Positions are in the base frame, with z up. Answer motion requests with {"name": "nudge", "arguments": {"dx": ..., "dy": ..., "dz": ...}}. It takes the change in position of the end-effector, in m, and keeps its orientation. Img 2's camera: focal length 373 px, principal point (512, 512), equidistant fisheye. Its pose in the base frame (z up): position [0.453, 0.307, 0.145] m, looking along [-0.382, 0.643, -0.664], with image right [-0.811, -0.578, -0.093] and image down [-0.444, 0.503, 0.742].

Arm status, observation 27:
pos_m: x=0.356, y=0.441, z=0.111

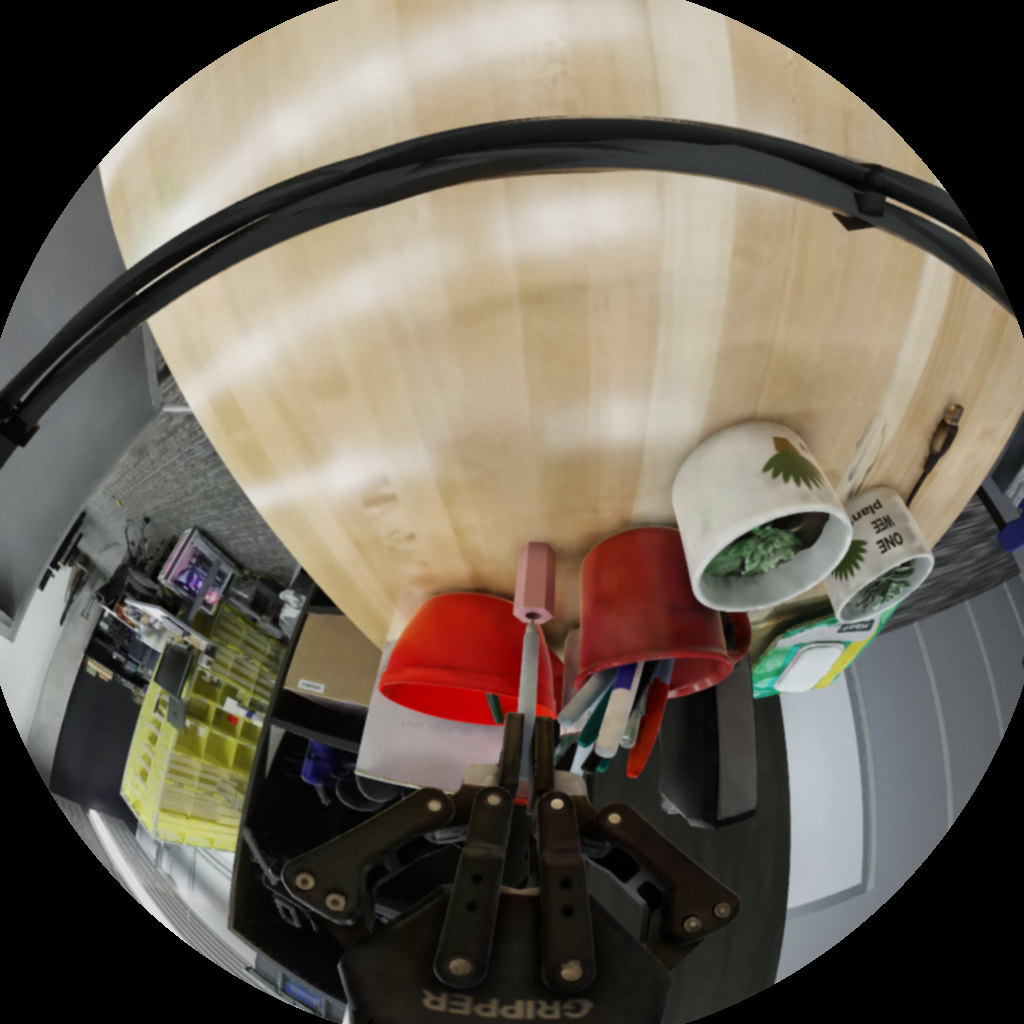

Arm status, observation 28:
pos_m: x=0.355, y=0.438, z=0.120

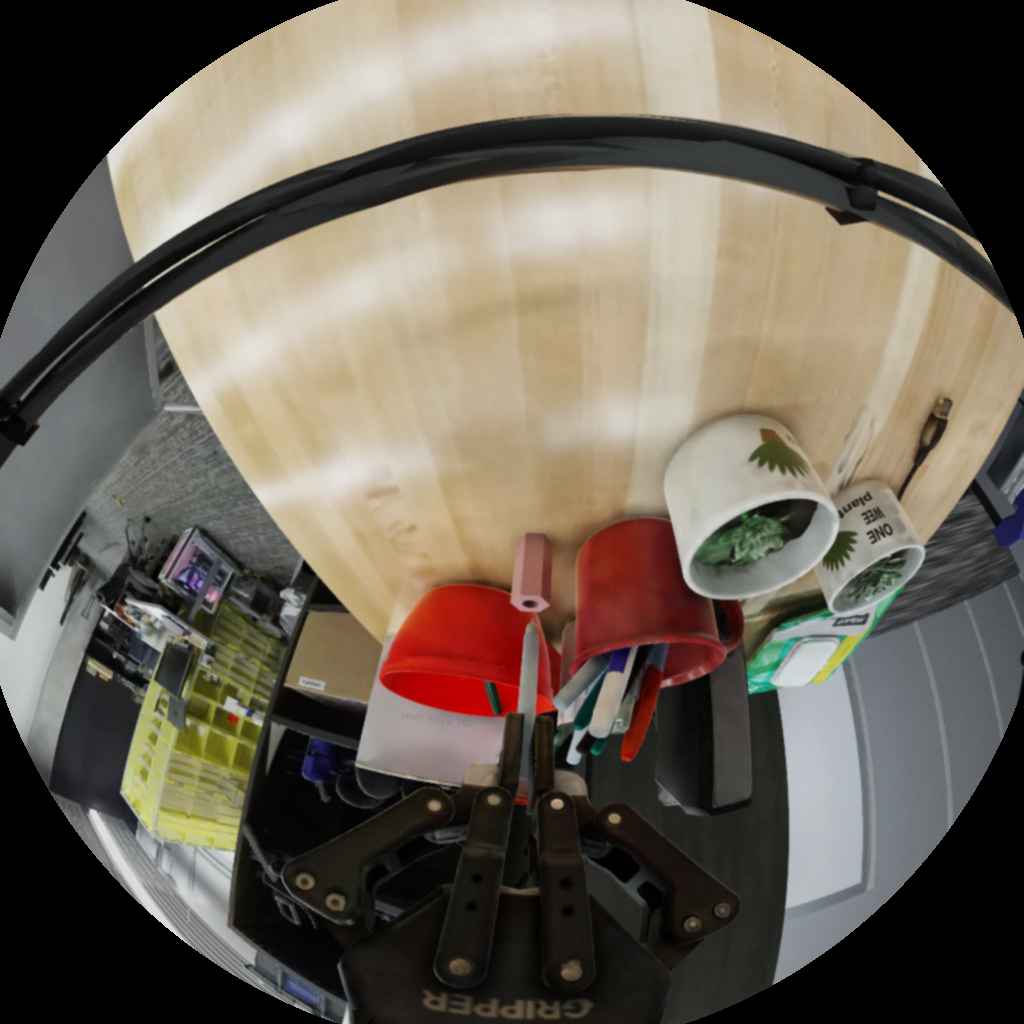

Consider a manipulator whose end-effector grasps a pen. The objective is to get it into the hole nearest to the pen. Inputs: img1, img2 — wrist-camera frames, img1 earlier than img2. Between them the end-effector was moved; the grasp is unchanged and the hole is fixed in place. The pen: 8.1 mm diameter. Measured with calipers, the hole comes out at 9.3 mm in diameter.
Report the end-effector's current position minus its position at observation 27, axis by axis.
x=-0.001, y=-0.003, z=0.009
